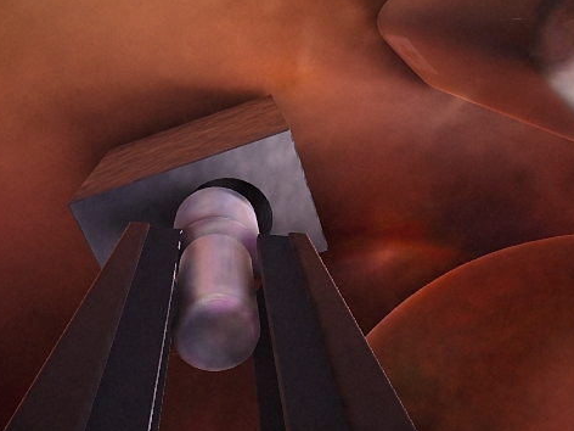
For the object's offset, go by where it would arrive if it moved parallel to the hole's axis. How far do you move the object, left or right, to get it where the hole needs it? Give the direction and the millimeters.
3 mm right

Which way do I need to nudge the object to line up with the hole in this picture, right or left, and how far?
Right, 3 mm

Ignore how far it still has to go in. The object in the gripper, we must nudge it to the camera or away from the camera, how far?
To the camera, 1 mm.

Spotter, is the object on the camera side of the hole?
No

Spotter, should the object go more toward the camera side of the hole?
Yes
